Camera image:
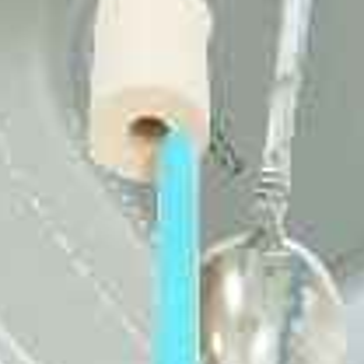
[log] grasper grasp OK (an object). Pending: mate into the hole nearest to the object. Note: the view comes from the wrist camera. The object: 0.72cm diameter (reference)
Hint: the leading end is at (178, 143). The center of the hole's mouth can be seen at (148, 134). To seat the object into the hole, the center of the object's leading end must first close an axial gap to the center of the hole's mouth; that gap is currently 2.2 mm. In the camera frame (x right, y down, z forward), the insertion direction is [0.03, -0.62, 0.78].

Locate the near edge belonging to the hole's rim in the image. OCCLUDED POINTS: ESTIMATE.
(148, 116)
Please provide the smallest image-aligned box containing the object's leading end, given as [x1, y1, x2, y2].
[159, 128, 197, 158]
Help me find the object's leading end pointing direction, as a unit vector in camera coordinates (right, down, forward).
[0.04, -0.65, 0.76]
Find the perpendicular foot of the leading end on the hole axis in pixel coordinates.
(148, 141)
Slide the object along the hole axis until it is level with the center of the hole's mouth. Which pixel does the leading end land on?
(178, 136)
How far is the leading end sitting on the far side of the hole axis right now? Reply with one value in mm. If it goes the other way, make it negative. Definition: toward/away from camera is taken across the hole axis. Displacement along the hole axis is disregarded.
0.5
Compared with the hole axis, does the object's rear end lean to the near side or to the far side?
Far side
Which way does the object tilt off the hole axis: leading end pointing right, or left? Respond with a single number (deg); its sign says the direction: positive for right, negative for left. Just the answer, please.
1
